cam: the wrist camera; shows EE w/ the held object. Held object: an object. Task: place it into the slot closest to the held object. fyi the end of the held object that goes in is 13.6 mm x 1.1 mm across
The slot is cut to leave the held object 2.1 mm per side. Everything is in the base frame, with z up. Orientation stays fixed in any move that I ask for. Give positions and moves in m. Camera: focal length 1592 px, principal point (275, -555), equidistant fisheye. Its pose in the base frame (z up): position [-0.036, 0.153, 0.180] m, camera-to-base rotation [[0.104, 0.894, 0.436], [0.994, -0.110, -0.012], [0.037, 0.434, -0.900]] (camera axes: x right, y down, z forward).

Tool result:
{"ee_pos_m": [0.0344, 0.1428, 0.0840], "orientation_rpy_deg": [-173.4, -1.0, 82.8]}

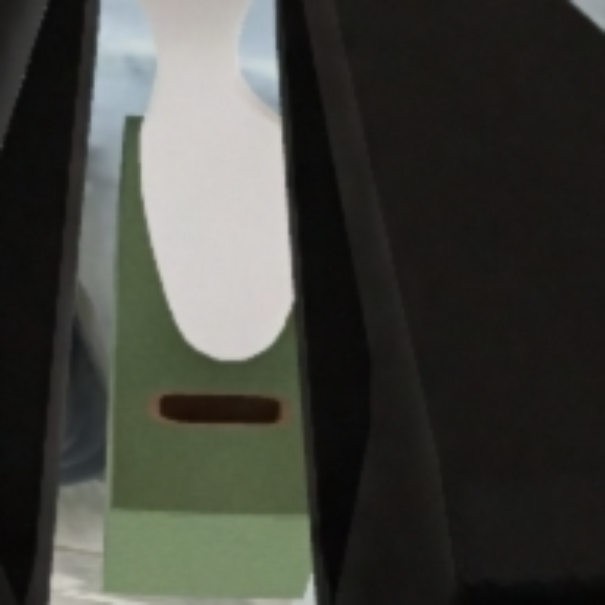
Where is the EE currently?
[0.0344, 0.1428, 0.0840]
